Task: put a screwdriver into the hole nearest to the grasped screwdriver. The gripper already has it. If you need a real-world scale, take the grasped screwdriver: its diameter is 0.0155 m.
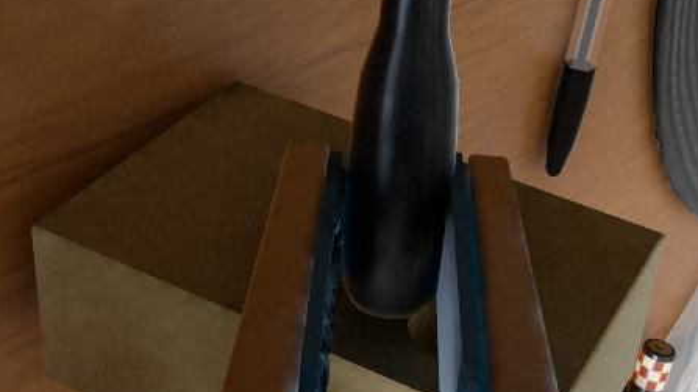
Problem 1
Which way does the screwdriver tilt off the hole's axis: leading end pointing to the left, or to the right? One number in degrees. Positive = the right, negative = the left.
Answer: 1

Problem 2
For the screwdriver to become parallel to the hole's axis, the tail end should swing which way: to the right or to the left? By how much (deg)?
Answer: 1 degree right

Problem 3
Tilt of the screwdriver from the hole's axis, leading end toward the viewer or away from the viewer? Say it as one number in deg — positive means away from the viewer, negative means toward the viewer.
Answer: -9

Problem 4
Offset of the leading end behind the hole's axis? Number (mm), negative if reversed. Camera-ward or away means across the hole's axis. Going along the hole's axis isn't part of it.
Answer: 0.2
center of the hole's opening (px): (461, 327)
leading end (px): (389, 304)
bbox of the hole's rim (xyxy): [408, 292, 514, 364]
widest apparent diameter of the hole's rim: 106 px
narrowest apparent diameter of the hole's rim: 72 px
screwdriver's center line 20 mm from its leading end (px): (399, 184)
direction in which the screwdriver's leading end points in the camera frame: [-0.10, 0.92, 0.37]
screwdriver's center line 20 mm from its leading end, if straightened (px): (399, 196)
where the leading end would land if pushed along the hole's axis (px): (387, 318)
